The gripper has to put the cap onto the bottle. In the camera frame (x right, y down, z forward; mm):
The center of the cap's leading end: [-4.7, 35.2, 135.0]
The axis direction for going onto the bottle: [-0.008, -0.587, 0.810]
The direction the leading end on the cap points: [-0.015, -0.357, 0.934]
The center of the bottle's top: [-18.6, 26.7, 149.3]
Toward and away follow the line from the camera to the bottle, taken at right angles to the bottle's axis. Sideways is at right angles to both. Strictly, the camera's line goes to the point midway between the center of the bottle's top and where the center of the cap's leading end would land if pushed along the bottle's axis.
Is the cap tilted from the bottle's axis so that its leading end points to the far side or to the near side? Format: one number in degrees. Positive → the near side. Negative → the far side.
-15

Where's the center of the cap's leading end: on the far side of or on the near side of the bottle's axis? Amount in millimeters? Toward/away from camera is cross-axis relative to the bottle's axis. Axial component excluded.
Near side, 2.9 mm

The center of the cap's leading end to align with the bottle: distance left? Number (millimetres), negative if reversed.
13.6

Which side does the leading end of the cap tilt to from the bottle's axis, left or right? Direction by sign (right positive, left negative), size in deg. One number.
1
